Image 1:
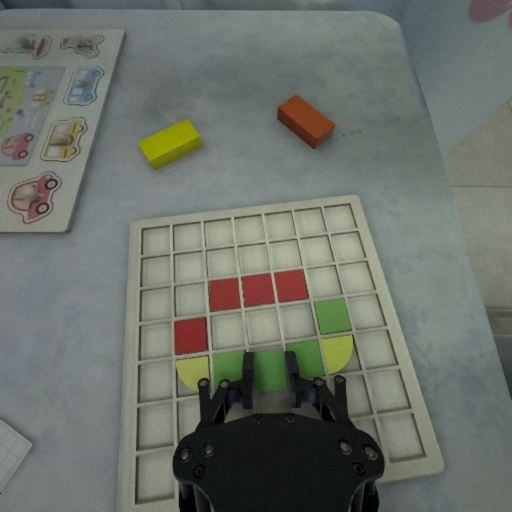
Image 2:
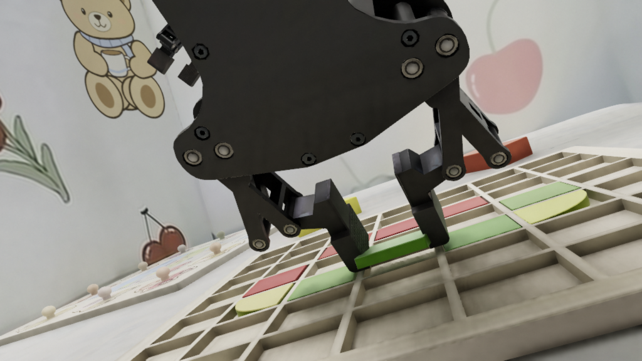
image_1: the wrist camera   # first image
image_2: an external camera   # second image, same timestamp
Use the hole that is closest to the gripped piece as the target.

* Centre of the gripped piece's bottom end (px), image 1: (269, 369)
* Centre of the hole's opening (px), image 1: (268, 365)
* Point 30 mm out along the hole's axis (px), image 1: (270, 373)
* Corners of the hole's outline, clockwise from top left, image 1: (249, 349), (282, 344), (288, 381), (253, 386)
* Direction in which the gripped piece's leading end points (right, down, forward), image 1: [0.03, 0.38, 0.92]
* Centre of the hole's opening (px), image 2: (399, 256)
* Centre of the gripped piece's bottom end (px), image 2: (397, 251)
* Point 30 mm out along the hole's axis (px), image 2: (371, 181)
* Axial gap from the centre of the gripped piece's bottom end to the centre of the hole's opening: 3 mm
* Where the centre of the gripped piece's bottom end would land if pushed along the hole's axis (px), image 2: (400, 258)
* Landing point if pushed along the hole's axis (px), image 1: (269, 369)
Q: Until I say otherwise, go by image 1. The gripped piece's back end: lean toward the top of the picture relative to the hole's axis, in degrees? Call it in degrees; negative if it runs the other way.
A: 5
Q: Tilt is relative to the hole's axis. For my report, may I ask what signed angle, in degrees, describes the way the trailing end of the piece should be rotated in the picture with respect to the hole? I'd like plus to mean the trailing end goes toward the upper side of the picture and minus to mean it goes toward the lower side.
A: -5°
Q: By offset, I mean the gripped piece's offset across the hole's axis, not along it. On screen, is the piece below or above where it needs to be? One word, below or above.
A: below
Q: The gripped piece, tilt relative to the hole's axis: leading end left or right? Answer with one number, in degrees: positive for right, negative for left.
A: 1
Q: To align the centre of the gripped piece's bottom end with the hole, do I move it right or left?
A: Left
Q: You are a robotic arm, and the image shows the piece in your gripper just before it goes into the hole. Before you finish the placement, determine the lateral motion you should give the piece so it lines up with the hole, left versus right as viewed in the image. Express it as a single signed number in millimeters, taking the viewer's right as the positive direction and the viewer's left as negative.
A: -1 mm
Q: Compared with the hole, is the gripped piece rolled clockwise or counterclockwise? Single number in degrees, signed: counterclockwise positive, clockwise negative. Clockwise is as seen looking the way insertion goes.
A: -7
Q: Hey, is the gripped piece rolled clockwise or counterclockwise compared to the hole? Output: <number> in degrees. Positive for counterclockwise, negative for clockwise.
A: -7
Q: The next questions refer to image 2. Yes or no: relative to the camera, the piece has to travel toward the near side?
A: No
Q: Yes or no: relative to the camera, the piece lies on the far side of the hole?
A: No
